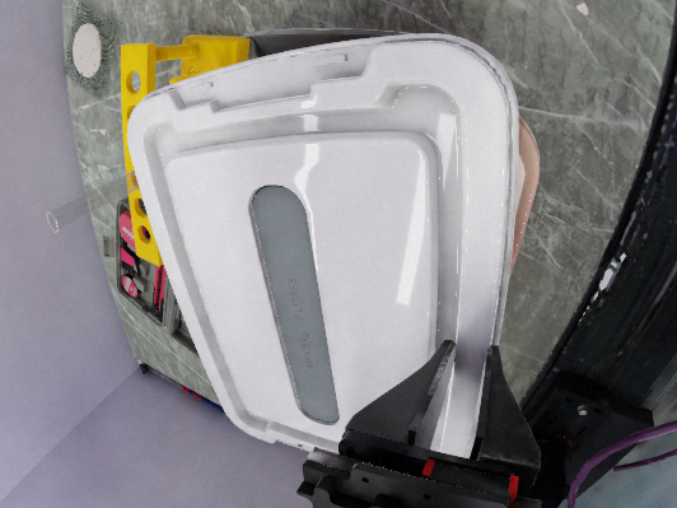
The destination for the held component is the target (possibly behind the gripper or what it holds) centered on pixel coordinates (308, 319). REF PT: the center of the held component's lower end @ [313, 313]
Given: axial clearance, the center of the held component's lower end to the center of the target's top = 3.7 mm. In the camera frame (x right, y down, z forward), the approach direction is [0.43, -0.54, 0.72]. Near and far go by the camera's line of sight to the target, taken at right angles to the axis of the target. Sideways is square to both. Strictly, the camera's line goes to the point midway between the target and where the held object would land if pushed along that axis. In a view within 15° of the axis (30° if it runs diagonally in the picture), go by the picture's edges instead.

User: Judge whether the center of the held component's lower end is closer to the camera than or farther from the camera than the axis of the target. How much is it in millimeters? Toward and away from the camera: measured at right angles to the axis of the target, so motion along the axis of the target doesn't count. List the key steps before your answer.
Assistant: Leading end at [313, 313], target at [308, 319]
Gap along the axis ≈ 3.7 mm
Pushed straight on, it lands at [316, 309]
Its miss has a component of 12.7 px closer to the camera
Scale that way ≈ 1.1 px/mm
Offset = 12.7 / 1.1 = 11.5 mm
Final answer: 11.5 mm closer
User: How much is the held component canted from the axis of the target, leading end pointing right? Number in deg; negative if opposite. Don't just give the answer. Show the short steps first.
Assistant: Leading end at [313, 313]
10 mm back along its center line: [306, 322]
If it were straight, that would be at [306, 322]
The difference has a component of 0.1 px left
At about 1.69 px/mm, that's 0.1 / 1.69 = 0.1 mm
Its back end leans asin(0.1 / 10) = 1° that way, so its leading end points right
Final answer: 1
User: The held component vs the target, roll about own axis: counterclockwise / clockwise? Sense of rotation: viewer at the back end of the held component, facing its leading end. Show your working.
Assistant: Across its leading end, its midline runs from [189, 291] to [498, 344]
Matched to the target, that would run from [182, 268] to [489, 371]
So it's rolled about 11° counterclockwise
Final answer: Counterclockwise
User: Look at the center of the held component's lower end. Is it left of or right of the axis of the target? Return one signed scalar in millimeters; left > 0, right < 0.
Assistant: -0.5
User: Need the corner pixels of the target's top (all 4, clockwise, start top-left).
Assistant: [156, 80], [556, 116], [418, 484], [213, 396]
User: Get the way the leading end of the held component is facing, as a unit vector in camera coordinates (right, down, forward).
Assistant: [0.44, -0.54, 0.72]
